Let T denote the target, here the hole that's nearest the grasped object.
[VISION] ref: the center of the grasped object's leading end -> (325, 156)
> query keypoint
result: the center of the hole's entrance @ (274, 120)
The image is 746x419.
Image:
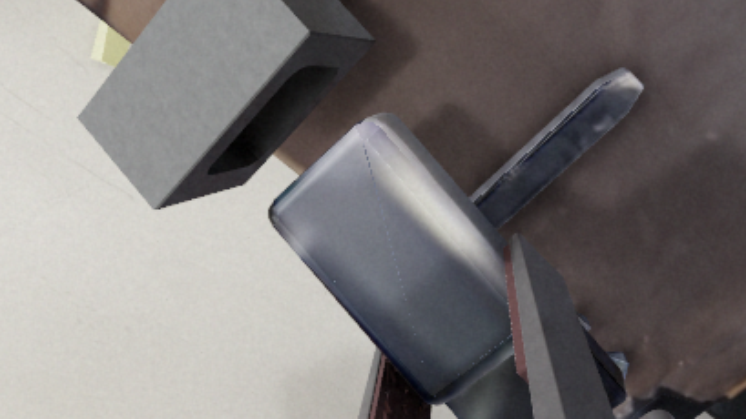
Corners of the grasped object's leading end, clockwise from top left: (261, 209), (362, 115), (385, 107), (294, 191)
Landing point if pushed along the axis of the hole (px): (282, 108)
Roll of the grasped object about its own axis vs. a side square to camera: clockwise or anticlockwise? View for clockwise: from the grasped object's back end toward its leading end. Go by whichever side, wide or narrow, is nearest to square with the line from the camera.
Anticlockwise
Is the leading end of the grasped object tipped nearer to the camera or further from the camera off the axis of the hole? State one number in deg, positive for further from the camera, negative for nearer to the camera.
-6
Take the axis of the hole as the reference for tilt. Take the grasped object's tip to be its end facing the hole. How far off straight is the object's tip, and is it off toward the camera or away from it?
6°, toward the camera
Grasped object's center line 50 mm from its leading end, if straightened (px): (440, 287)
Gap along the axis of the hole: 0.0194 m
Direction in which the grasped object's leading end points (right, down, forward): [-0.65, -0.76, 0.00]
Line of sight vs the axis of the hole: 72°
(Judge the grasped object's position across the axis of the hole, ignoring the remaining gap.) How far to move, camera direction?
4.0 mm away from the camera.
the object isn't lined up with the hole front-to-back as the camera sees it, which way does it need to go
back, away from the camera
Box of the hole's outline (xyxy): [200, 65, 343, 177]
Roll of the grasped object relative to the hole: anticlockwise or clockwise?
Clockwise
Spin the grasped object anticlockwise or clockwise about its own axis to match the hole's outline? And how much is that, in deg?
Anticlockwise, 3°
